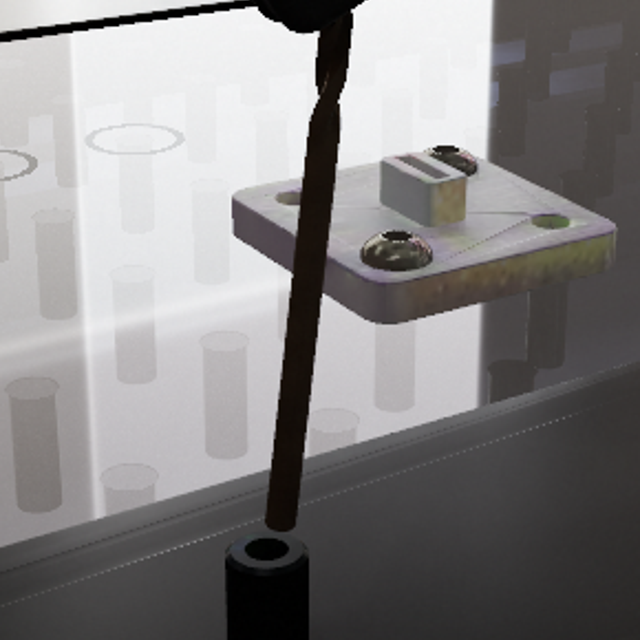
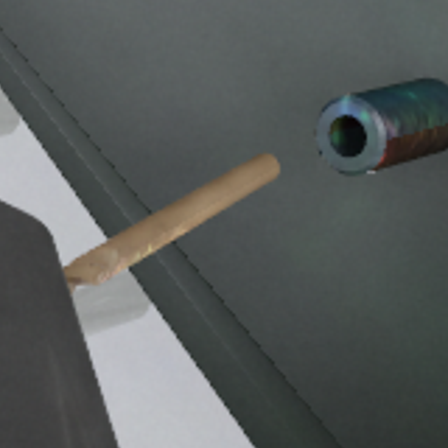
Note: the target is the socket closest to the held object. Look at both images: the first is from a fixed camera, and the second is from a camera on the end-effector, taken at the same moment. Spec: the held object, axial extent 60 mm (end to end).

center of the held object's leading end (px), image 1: (280, 526)
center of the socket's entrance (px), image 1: (266, 549)
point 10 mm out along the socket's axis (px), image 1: (265, 433)
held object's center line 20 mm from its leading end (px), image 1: (309, 266)
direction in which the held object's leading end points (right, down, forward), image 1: [-0.13, 0.95, 0.28]
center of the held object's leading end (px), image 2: (267, 166)
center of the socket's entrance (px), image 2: (347, 136)
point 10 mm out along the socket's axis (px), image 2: (284, 152)
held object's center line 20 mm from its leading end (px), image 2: (158, 230)
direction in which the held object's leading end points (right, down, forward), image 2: [0.47, -0.09, 0.88]
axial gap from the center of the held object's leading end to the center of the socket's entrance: 4.9 mm
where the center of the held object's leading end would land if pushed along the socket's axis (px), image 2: (298, 158)
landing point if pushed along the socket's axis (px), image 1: (280, 583)
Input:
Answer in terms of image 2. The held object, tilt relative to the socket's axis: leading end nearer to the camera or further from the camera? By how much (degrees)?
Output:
further, 6 deg
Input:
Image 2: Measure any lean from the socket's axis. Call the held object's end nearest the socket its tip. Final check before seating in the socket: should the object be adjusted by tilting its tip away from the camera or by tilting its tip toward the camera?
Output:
It should be adjusted by tilting its tip 6° toward the camera.
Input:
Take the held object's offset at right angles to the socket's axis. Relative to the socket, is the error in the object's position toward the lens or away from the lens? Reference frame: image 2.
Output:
Away from the lens
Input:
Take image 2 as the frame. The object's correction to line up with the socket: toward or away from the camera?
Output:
Toward
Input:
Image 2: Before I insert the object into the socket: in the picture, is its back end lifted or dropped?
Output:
Dropped
